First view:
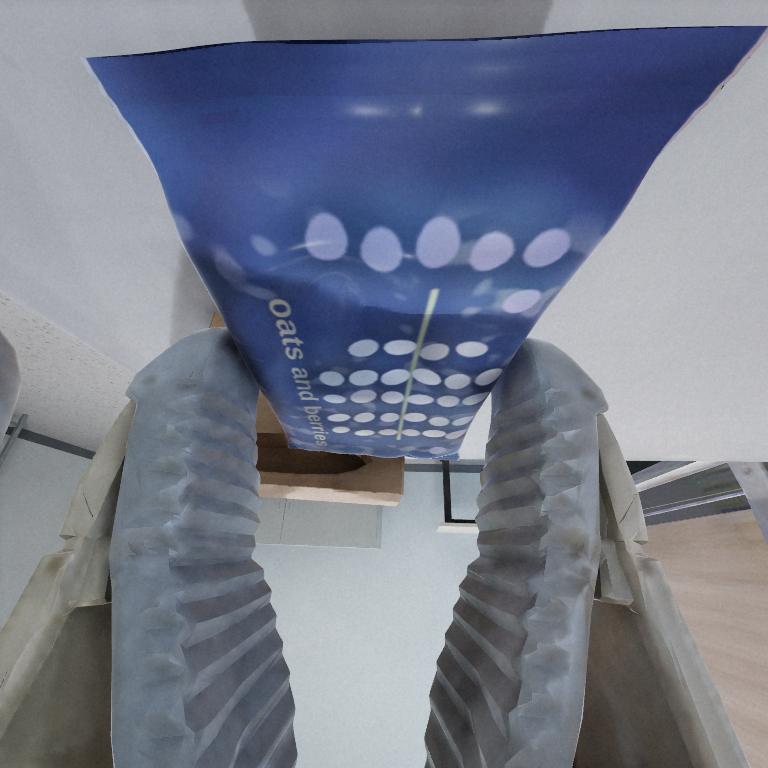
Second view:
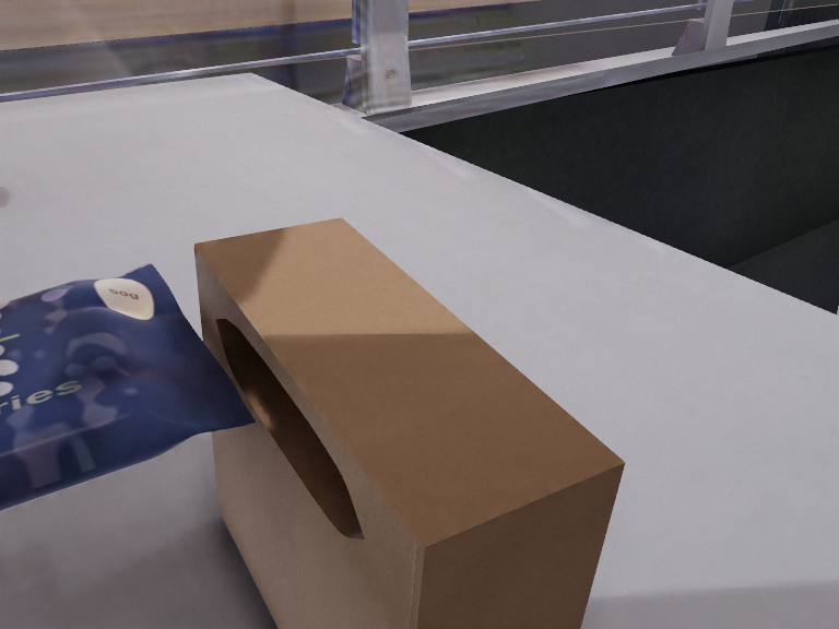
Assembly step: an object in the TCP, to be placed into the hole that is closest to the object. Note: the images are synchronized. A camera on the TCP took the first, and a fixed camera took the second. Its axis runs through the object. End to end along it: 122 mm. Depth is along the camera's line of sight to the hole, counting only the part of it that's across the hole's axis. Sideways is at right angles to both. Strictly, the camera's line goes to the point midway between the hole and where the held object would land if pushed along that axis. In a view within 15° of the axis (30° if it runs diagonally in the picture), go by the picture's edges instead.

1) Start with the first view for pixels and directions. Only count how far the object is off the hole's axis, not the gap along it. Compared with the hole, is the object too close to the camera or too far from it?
Too close
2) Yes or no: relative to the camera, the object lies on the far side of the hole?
No
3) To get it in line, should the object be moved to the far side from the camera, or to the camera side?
To the far side from the camera, 14 mm.
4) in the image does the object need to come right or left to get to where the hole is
left
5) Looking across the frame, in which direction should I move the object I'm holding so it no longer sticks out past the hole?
To the left.
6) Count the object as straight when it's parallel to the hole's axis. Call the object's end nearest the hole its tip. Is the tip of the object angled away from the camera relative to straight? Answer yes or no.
no
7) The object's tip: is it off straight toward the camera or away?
Toward, by 4°.
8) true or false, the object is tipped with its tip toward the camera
true
